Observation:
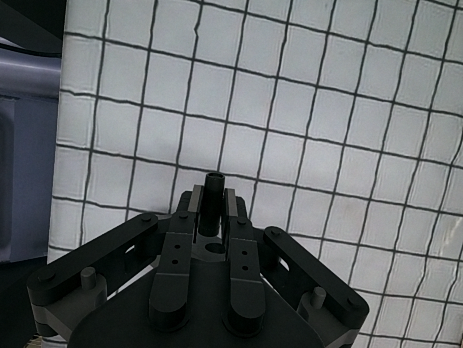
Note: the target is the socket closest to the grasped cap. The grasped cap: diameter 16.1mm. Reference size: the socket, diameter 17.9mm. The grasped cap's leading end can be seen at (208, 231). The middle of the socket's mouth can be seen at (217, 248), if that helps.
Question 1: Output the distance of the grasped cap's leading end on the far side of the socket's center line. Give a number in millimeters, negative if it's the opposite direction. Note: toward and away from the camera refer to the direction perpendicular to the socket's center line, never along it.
10.2
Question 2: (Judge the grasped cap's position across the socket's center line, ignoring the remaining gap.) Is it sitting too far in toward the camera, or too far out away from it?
Too far out away from it
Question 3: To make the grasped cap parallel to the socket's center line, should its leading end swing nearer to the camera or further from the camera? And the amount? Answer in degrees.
10 deg nearer
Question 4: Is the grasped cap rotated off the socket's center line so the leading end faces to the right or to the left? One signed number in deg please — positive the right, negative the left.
0
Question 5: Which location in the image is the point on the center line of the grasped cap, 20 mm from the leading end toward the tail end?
(211, 206)
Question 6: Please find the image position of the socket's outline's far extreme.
(217, 243)
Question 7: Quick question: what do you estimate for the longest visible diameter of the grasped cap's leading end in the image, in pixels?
22
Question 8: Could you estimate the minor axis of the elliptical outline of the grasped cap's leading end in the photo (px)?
11
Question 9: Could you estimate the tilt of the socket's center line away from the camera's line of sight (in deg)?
67
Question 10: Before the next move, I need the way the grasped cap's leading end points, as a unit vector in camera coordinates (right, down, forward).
[-0.14, 0.94, 0.30]
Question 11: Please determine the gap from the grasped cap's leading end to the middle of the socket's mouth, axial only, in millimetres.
7.4
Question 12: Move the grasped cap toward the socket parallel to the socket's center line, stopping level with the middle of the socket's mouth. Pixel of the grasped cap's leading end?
(206, 241)
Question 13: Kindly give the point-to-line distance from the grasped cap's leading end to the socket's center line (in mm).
13.0
